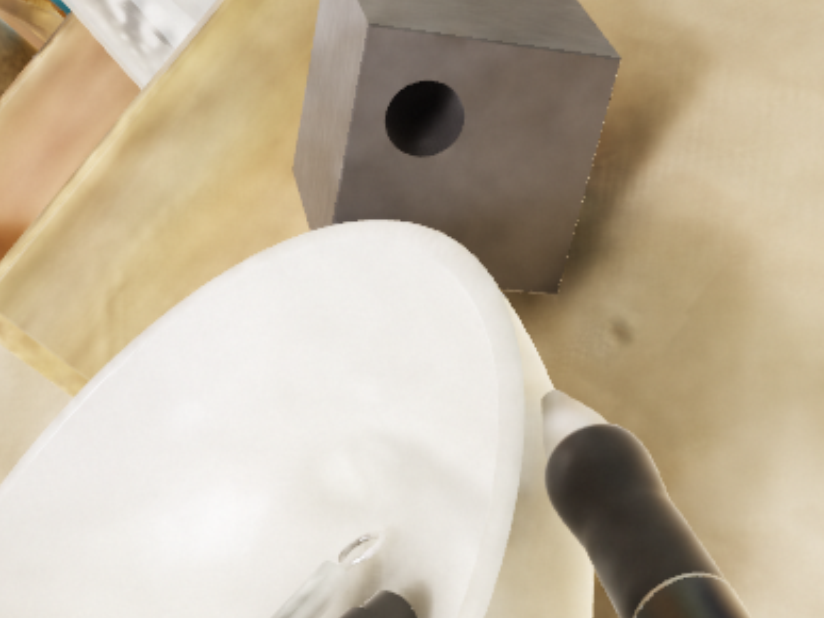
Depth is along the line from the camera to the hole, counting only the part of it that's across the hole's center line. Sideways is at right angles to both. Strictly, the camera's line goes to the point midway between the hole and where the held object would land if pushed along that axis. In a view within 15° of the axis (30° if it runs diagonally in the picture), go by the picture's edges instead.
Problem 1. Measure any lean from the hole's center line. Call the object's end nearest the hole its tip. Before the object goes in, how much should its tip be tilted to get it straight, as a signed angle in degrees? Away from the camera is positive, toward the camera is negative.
-2°
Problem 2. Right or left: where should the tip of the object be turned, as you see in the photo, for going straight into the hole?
right
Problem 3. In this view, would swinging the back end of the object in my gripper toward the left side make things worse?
No
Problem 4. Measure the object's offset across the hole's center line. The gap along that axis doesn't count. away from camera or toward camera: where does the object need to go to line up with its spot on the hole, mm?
away from camera, 4.4 mm
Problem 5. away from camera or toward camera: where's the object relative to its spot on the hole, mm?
toward camera, 4.4 mm
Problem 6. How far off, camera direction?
4.4 mm too close to the camera.
